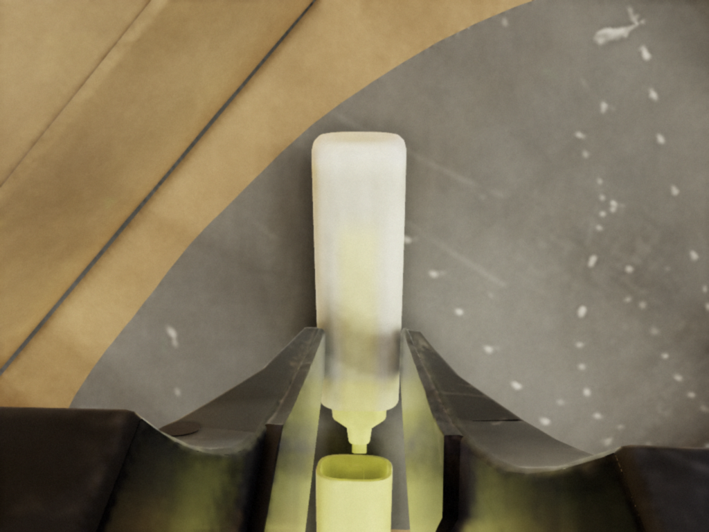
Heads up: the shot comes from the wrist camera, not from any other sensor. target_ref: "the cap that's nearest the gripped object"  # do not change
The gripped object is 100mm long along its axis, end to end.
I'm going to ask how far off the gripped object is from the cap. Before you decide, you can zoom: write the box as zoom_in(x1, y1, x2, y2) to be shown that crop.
zoom_in(300, 360, 450, 510)
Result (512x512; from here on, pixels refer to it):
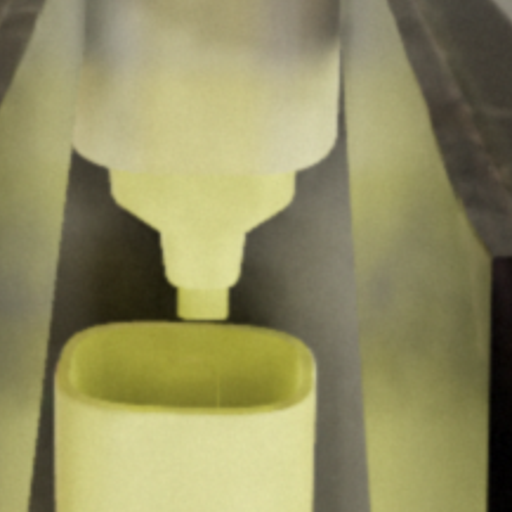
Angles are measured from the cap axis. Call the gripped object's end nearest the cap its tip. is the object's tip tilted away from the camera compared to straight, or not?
yes
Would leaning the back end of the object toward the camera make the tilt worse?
Yes
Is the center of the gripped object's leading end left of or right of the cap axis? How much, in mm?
right, 1.5 mm
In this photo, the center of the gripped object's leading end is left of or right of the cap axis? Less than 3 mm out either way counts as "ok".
ok
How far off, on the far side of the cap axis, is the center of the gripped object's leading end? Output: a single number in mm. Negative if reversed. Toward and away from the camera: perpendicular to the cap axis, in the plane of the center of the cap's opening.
4.2
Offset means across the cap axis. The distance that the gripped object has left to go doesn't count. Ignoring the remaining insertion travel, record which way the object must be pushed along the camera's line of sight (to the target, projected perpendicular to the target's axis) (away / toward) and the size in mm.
Toward, 4.2 mm
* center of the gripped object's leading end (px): [202, 315]
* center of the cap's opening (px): [186, 366]
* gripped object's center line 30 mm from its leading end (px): [202, 51]
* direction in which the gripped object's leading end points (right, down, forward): [0.00, 0.91, 0.42]
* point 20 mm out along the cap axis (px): [188, 158]
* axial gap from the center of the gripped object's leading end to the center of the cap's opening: 2.7 mm
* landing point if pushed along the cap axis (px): [202, 342]
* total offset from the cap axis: 4.5 mm
